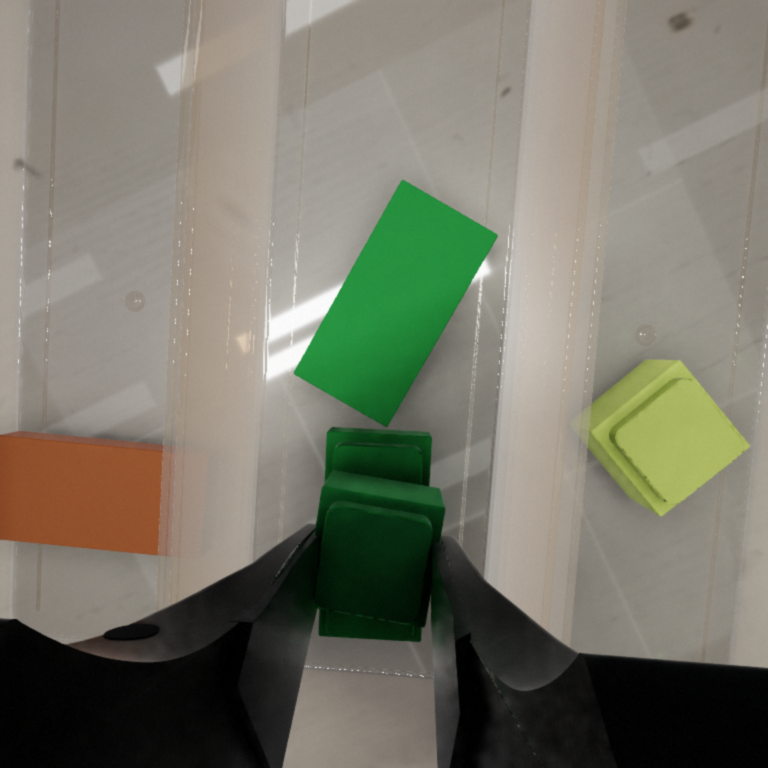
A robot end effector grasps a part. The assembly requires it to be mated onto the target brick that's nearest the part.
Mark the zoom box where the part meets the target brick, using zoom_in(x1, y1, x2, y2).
zoom_in(130, 348, 550, 768)
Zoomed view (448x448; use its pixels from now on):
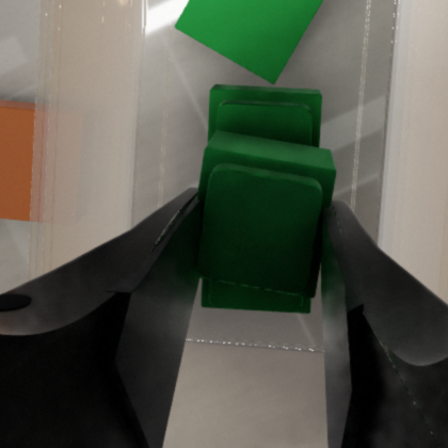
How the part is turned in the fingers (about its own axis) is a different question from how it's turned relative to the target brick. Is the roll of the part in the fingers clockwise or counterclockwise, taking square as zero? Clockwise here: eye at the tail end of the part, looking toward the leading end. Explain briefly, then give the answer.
Across its leading end, its midline runs from (206,186) to (321,206)
Square in the fingers, that would run from (206,193) to (322,199)
So it's rolled about 7° clockwise
Final answer: clockwise
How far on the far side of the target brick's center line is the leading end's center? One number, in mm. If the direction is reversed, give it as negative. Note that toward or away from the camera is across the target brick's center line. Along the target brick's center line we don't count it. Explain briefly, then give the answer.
Leading end at (264,196), target brick at (259,209)
Gap along the axis ≈ 1.3 mm
Pushed straight on, it lands at (264,194)
Its miss has a component of 15.0 px closer to the camera
Scale that way ≈ 3.55 px/mm
Offset = 15.0 / 3.55 = 4.2 mm
Final answer: -4.2
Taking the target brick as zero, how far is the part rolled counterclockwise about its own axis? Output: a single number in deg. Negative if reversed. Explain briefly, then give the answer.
Across its leading end, its midline runs from (206,186) to (321,206)
Matched to the target brick, that would run from (206,192) to (322,199)
So it's rolled about 7° clockwise
Final answer: -7
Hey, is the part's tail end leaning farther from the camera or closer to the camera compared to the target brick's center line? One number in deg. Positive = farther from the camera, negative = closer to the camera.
0
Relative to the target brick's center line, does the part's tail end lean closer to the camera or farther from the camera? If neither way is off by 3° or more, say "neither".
neither
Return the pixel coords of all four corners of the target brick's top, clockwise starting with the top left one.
(215,101), (313,106), (302,314), (207,309)
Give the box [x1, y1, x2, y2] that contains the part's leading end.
[198, 129, 331, 262]
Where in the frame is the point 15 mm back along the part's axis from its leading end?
(260,217)
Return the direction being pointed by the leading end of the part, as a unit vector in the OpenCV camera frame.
[0.04, -0.06, 1.00]
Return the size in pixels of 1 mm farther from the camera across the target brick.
3.5
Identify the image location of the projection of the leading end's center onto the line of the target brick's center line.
(259,210)
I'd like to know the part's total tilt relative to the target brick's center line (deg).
1
